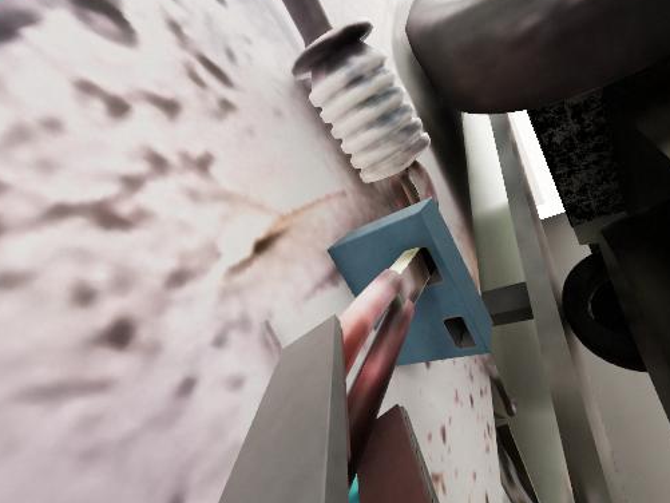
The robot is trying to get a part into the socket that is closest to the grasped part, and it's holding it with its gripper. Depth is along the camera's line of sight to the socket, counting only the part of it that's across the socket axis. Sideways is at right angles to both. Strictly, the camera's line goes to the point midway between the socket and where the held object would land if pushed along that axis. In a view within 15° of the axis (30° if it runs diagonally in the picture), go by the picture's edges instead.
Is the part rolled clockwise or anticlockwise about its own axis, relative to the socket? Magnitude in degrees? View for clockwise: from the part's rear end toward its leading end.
4° clockwise
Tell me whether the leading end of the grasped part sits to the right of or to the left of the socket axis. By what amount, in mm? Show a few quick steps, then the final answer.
Leading end at (417, 261), socket at (425, 266)
Gap along the axis ≈ 0.7 mm
Pushed straight in, it lands at (417, 261)
Its miss has a component of 9.3 px to the left
Scale that way ≈ 1.49 px/mm
Offset = 9.3 / 1.49 = 6.2 mm
So: 6.2 mm left
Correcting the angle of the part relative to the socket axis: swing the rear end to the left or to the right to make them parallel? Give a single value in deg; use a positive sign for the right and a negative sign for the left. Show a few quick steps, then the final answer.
Leading end at (417, 261)
50 mm back along its center line: (394, 304)
If it were straight, that would be at (389, 306)
The difference has a component of 3.7 px to the right
At about 1.91 px/mm, that's 3.7 / 1.91 = 1.9 mm
Its rear end leans asin(1.9 / 50) = 2° that way, so its leading end points to the left
So: -2
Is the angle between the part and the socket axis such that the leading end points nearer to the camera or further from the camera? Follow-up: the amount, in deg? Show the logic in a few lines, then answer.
If it were straight, the part would be seen about 34° from end-on
It's seen about 30° from end-on
Its rear end leans 34 - 30 = 4° nearer to the camera, so its leading end points further from the camera
So: 4° further
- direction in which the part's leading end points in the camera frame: [0.26, -0.37, 0.89]
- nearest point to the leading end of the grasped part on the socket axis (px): (424, 267)
